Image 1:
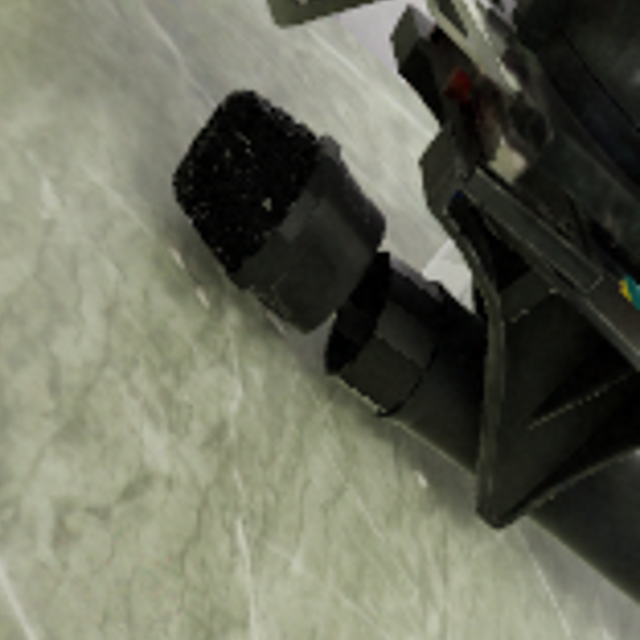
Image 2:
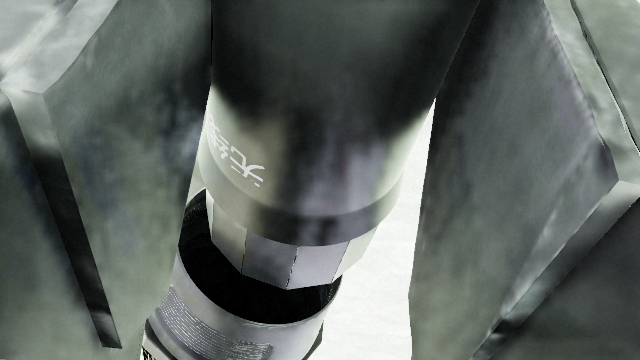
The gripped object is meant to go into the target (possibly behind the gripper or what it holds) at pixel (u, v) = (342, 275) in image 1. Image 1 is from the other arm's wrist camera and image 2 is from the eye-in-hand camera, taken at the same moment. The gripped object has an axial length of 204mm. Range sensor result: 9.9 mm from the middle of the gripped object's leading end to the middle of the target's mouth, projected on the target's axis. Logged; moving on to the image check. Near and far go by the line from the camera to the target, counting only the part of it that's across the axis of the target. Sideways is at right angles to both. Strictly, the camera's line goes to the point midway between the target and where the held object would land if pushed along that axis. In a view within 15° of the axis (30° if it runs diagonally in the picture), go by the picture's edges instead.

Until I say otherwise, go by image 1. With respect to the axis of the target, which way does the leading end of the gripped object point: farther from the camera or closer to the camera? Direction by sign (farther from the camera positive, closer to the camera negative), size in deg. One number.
-7.7
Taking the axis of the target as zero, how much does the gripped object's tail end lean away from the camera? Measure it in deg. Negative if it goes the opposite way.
7.7
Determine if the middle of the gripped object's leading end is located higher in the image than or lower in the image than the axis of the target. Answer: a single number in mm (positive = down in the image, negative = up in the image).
4.3
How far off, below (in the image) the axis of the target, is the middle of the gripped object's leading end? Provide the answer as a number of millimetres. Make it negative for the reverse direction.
4.3
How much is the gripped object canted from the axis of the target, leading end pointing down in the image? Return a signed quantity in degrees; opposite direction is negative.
12.2
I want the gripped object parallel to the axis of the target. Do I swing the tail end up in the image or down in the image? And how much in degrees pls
down, 12.2 deg
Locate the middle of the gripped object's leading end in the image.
[356, 313]
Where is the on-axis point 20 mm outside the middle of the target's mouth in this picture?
[387, 325]
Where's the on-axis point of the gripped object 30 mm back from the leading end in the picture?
[430, 364]
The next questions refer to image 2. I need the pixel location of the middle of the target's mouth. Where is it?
[263, 246]
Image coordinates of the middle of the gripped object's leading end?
[290, 213]
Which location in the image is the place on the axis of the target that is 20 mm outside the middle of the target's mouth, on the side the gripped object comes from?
[293, 193]
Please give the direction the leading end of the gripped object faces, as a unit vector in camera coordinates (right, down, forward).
[-0.16, 0.58, 0.80]
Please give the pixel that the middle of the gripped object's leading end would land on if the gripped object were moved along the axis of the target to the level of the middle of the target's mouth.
[276, 237]
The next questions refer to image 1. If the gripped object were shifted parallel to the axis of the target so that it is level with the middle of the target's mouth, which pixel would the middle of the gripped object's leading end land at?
[334, 288]
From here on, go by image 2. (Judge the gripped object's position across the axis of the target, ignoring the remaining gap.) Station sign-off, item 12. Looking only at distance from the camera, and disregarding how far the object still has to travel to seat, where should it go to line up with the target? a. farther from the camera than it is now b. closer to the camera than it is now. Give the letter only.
b
